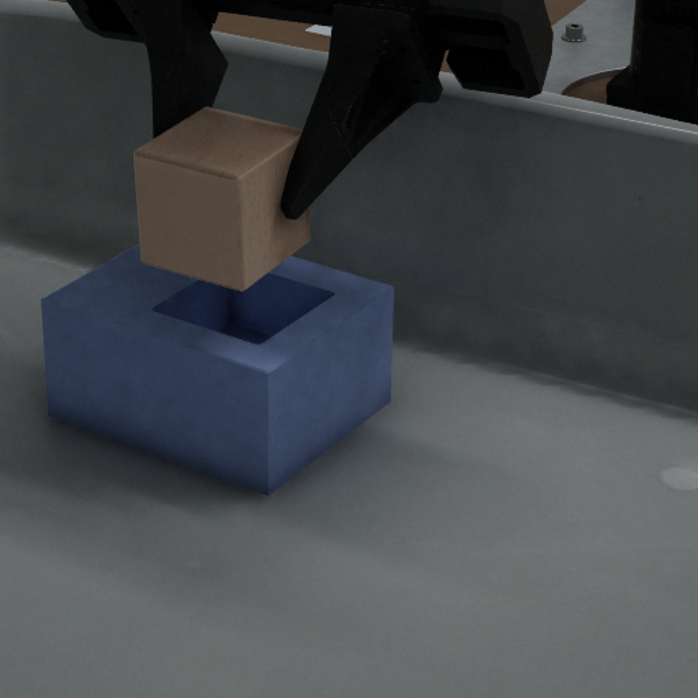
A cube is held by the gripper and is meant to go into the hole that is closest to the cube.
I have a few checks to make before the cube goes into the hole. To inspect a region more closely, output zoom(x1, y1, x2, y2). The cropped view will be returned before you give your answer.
zoom(0, 60, 420, 480)
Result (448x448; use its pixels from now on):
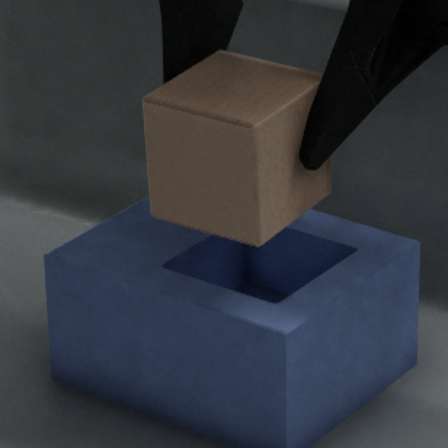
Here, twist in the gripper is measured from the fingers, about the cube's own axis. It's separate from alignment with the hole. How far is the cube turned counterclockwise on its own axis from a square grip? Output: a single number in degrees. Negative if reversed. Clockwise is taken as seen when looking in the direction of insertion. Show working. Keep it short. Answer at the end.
Across its lower end, its midline runs from x=188, y=191 to x=297, y=221
Square in the fingers, that would run from x=182, y=196 to x=302, y=216
So it's rolled about 10° clockwise
=> -10
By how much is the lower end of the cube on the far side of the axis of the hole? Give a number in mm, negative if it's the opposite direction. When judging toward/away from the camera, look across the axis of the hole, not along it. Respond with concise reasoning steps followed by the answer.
Lower end at x=241, y=206, hole at x=260, y=257
Gap along the axis ≈ 25.7 mm
Pushed straight in, it lands at x=242, y=273
Its miss has a component of 15.3 px toward the camera
Scale that way ≈ 1.29 px/mm
Offset = 15.3 / 1.29 = 11.9 mm
=> -11.9
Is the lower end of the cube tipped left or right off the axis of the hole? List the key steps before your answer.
Lower end at x=241, y=206
30 mm back along its center line: x=238, y=126
If it were straight, that would be at x=240, y=125
The difference has a component of 2.9 px left
At about 2.99 px/mm, that's 2.9 / 2.99 = 1.0 mm
Its top leans asin(1.0 / 30) = 2° that way, so its lower end points right
=> Right
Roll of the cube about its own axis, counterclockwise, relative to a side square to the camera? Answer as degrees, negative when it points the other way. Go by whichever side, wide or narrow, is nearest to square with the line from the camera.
-35
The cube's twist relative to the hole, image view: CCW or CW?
CCW
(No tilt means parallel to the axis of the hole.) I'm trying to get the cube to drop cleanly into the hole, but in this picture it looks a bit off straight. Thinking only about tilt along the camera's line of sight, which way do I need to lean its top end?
Away from the camera
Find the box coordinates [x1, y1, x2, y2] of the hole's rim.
[158, 214, 359, 304]
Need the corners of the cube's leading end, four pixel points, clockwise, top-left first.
x=148, y=218, x=225, y=165, x=333, y=193, x=259, y=249
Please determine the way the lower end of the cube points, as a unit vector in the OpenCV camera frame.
[0.01, 0.86, 0.50]
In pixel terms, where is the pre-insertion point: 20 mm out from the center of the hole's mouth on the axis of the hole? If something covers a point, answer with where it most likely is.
x=259, y=206
